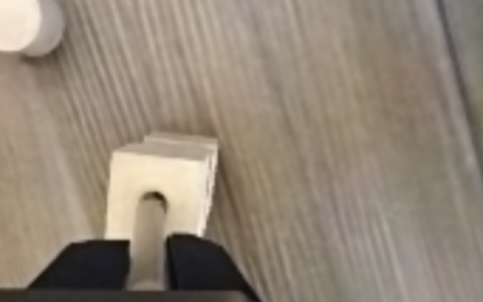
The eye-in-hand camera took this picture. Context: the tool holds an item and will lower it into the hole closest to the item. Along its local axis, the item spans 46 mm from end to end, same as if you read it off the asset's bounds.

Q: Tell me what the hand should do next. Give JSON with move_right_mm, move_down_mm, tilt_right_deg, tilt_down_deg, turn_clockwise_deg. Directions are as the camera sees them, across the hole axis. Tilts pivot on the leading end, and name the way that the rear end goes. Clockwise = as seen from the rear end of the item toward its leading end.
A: {"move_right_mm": -0.5, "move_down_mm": 0.5, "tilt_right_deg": -9, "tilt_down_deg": -8, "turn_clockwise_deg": 0}
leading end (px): (148, 213)
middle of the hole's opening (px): (153, 206)
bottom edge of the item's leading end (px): (149, 227)
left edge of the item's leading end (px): (133, 213)
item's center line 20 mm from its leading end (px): (148, 243)
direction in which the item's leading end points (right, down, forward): [-0.03, -0.29, 0.96]

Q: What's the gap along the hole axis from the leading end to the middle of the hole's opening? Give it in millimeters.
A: Hard to tell at this size: roughly 7 to 24 mm. A closer look would settle it.
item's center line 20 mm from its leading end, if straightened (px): (136, 232)
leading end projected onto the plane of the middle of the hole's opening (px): (154, 204)
